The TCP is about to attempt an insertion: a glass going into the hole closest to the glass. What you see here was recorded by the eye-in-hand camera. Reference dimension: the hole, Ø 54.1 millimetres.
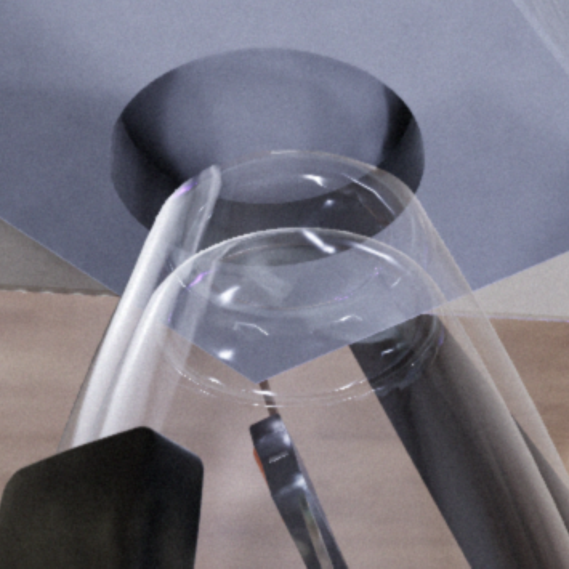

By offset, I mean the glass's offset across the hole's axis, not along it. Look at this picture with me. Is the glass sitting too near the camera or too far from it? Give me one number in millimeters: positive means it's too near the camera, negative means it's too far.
-4.4 mm
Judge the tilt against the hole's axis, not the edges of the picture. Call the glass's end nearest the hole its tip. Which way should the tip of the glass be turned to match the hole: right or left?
Right
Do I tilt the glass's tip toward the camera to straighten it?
Yes.
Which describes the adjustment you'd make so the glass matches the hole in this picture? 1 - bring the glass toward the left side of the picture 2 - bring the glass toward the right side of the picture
1
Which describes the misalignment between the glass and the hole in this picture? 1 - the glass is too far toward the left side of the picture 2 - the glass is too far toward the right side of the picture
2
